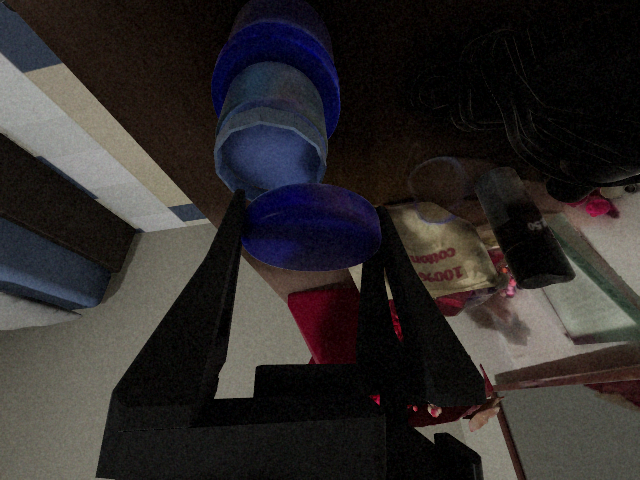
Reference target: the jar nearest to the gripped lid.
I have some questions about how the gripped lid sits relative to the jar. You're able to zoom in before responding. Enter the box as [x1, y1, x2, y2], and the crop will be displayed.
[160, 0, 520, 360]
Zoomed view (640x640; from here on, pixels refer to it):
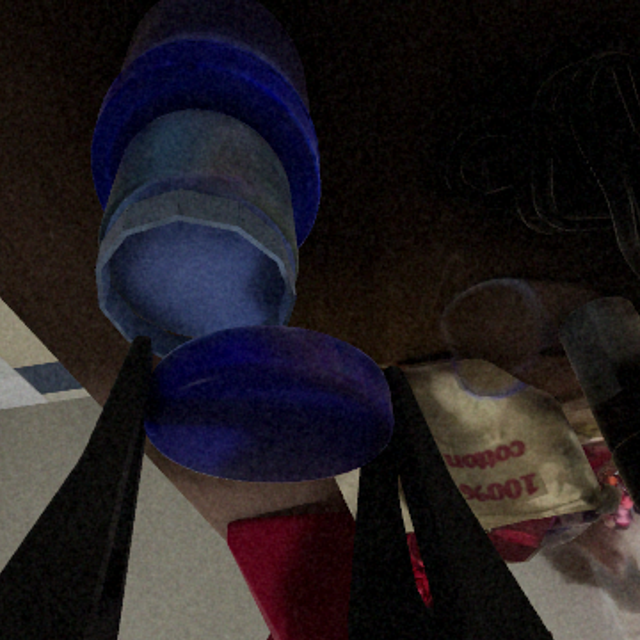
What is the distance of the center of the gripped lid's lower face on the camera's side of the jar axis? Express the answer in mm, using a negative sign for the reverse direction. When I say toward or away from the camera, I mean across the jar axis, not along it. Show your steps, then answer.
Leading end at (268,396), jar at (198,304)
Gap along the axis ≈ 28.1 mm
Pushed straight on, it lands at (266,315)
Its miss has a component of 8.0 px farther from the camera
Scale that way ≈ 2.63 px/mm
Offset = 8.0 / 2.63 = 3.0 mm
Final answer: -3.0
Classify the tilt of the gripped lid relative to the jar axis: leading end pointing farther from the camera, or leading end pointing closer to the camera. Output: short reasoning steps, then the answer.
If it were straight, the gripped lid would be seen about 55° from end-on
It's seen about 58° from end-on
Its rear end leans 58 - 55 = 3° farther from the camera, so its leading end points closer to the camera
Final answer: Closer
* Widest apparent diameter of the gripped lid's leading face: 233 px
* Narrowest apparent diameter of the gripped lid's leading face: 125 px
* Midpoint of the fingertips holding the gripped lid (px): (272,358)
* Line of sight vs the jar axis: 44 deg
